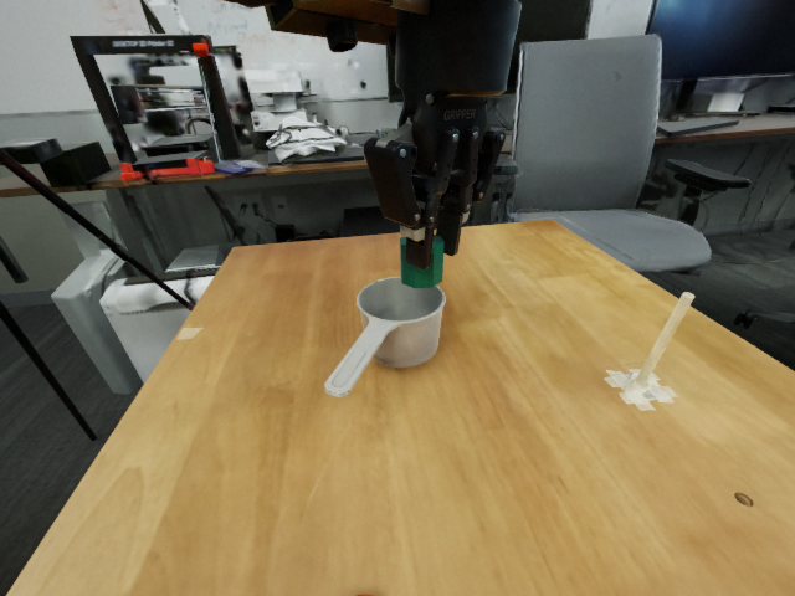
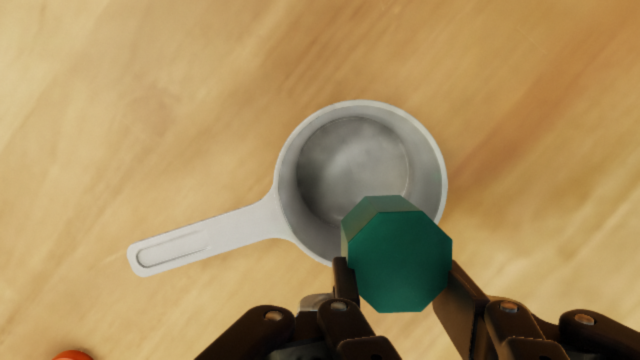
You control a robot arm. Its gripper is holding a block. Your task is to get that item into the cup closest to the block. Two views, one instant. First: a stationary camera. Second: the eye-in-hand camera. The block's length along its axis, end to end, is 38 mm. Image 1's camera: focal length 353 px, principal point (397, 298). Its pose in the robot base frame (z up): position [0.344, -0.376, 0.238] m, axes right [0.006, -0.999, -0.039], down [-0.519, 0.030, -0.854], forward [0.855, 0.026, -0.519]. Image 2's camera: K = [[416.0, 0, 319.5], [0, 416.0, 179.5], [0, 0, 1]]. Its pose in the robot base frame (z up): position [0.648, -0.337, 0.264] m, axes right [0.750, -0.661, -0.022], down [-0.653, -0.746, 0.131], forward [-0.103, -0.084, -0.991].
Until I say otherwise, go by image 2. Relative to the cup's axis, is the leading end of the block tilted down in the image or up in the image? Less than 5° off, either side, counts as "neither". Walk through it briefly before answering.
Leading end at (382, 236)
30 mm back along its center line: (396, 256)
If it were straight, that would be at (392, 257)
The difference has a component of 1.4 px up in the image
At about 2.57 px/mm, that's 1.4 / 2.57 = 0.5 mm
Its tail end leans asin(0.5 / 30) = 1° that way, so its leading end points down in the image
Final answer: neither
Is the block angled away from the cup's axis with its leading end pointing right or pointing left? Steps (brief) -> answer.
Leading end at (382, 236)
30 mm back along its center line: (396, 256)
If it were straight, that would be at (392, 257)
The difference has a component of 3.2 px right
At about 2.67 px/mm, that's 3.2 / 2.67 = 1.2 mm
Its tail end leans asin(1.2 / 30) = 2° that way, so its leading end points left
Final answer: left
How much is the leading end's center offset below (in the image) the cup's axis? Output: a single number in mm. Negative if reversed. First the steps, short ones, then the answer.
Leading end at (382, 236), cup at (359, 188)
Gap along the axis ≈ 22.2 mm
Pushed straight in, it lands at (377, 224)
Its miss has a component of 36.4 px down in the image
Scale that way ≈ 1.97 px/mm
Offset = 36.4 / 1.97 = 18.5 mm
Final answer: 18.5
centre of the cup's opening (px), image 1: (400, 296)
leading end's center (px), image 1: (421, 279)
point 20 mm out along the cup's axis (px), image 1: (400, 278)
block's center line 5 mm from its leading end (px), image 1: (421, 274)
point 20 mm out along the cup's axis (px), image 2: (363, 194)
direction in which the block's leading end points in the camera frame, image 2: [-0.02, -0.11, 0.99]
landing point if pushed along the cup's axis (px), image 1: (421, 299)
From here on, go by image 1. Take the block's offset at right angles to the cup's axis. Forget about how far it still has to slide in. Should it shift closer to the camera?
No
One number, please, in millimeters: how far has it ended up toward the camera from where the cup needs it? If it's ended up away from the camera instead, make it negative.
+5.3 mm
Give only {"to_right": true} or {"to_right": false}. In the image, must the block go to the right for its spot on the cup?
{"to_right": false}
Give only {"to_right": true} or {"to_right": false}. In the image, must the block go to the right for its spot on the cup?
{"to_right": false}
